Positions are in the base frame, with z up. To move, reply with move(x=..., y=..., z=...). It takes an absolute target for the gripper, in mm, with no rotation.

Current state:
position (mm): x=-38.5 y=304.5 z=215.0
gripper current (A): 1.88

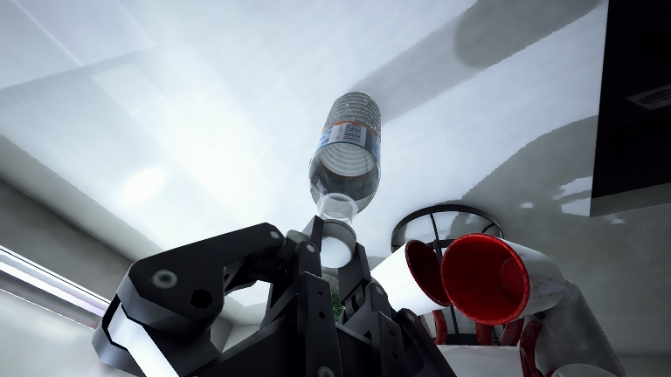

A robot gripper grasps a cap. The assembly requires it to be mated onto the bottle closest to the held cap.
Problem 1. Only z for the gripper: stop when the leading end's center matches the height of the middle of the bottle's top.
move(x=-38.5, y=304.5, z=185.9)
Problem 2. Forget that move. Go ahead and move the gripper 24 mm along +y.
move(x=-38.5, y=328.5, z=215.0)
